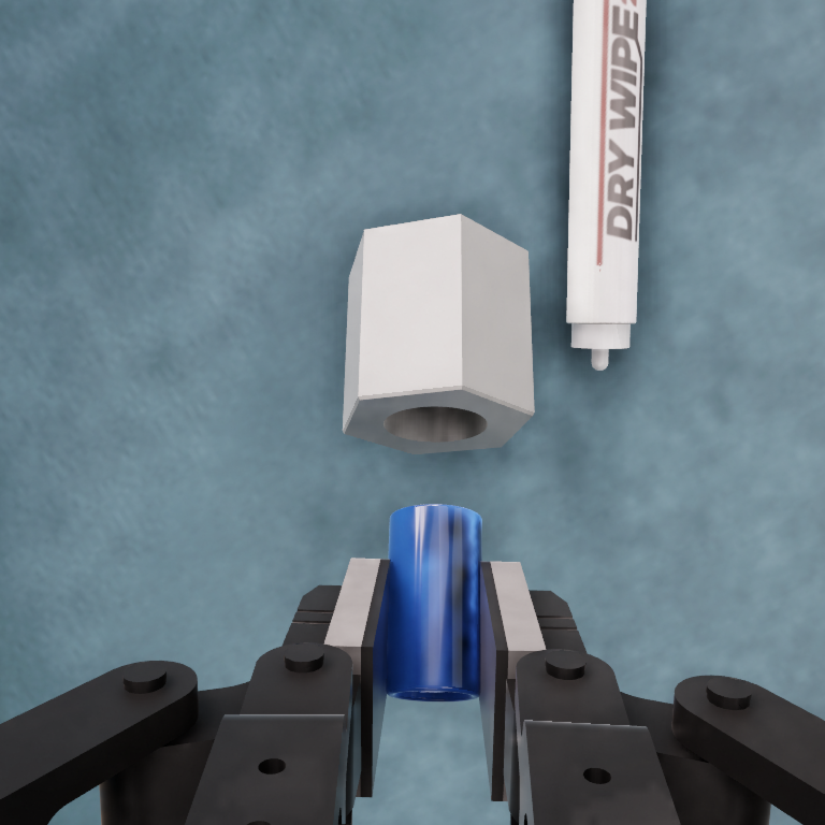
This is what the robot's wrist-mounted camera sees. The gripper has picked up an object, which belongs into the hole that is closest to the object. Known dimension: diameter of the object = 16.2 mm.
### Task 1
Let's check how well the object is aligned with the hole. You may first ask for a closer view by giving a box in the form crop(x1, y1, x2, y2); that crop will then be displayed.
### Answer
crop(210, 250, 680, 720)
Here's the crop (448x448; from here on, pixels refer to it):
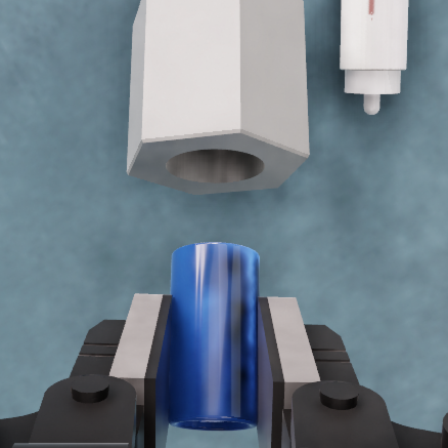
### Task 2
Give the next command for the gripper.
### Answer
Swing the object's rear end 3.6° away from the camera, pivoting on its leading end. Then push it straight in.
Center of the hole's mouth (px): (215, 167)
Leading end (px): (215, 255)
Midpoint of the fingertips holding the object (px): (213, 363)
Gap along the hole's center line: 17 mm
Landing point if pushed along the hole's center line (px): (215, 167)
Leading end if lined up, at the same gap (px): (214, 254)
